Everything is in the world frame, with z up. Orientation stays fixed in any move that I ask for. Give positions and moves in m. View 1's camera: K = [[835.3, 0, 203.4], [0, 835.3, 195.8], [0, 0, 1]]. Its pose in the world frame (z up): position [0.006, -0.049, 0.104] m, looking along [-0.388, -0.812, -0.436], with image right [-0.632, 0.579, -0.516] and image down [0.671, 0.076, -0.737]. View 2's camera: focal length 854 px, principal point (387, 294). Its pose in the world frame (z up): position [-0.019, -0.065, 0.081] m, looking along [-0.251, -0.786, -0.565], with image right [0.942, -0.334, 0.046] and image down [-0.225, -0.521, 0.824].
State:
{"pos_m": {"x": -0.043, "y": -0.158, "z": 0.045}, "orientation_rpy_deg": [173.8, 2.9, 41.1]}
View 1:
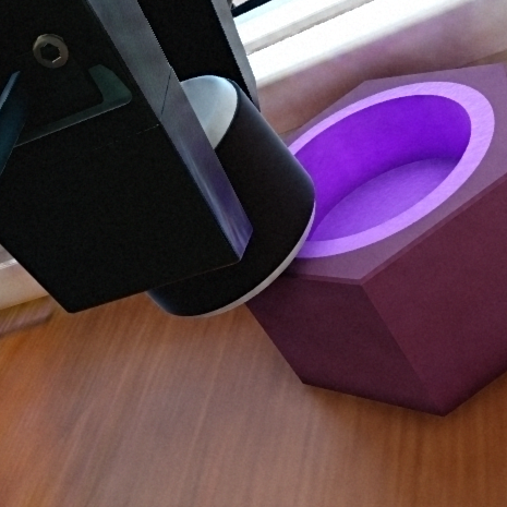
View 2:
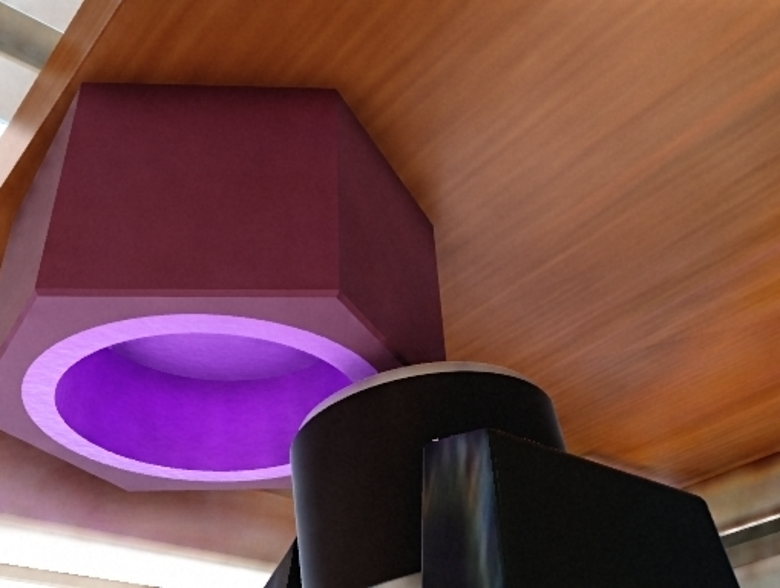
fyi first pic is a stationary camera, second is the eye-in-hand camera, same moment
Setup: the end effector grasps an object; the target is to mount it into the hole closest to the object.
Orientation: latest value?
[173.8, 2.9, 41.1]
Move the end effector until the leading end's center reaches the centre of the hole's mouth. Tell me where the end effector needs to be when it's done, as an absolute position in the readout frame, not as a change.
{"x": -0.068, "y": -0.152, "z": 0.041}
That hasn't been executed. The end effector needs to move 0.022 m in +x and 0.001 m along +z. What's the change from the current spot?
{"x": 0.022, "y": 0.000, "z": 0.001}
